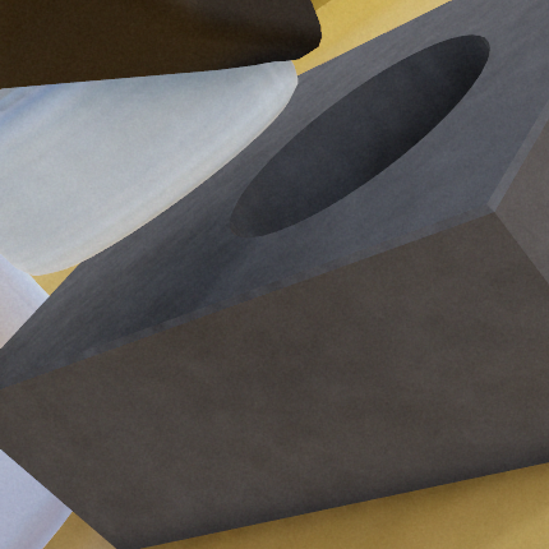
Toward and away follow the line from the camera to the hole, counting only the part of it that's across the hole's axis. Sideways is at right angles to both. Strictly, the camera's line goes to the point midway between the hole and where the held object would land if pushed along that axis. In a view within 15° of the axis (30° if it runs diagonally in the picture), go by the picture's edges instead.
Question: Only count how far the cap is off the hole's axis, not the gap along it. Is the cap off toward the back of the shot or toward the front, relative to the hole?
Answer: Toward the front
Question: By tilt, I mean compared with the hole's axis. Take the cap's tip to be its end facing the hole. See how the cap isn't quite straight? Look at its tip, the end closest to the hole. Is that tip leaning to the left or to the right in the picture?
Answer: Left
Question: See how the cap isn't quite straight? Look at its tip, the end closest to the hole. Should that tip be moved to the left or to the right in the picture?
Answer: Right
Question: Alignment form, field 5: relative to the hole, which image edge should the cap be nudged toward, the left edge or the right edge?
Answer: Right edge
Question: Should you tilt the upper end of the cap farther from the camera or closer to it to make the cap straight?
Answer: closer
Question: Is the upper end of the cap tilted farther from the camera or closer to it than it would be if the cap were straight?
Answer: farther
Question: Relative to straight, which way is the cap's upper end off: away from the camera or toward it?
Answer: Its upper end is off away from the camera.
